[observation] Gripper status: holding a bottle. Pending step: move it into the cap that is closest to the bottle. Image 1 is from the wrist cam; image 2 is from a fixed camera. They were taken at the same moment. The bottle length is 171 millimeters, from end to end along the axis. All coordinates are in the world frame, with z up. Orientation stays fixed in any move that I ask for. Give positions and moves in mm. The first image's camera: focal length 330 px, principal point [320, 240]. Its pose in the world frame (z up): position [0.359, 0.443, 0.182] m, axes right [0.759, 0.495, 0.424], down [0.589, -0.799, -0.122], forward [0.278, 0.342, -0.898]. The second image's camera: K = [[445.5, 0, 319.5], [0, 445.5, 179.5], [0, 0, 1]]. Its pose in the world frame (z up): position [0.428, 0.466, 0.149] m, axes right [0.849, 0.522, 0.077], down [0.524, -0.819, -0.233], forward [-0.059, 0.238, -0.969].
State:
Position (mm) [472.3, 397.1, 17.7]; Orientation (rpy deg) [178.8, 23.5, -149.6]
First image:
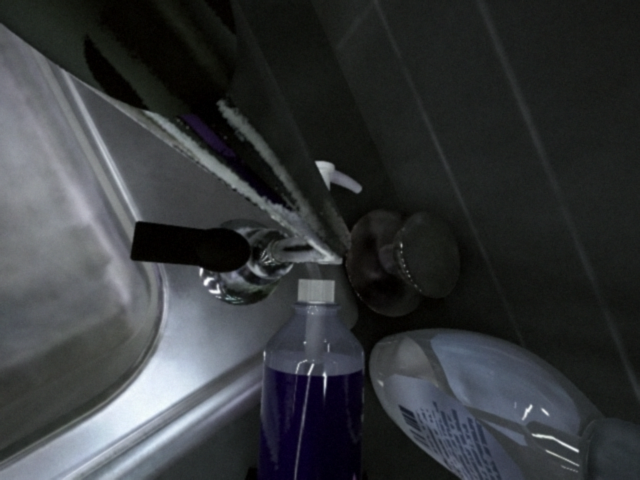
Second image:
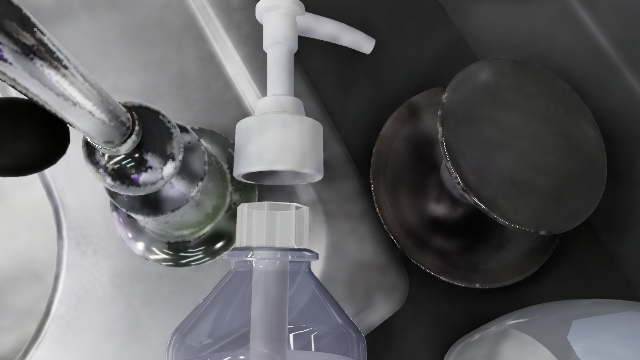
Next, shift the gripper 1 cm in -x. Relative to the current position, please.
[-10.0, 0.0, 0.0]
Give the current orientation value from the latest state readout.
[178.8, 23.5, -149.6]
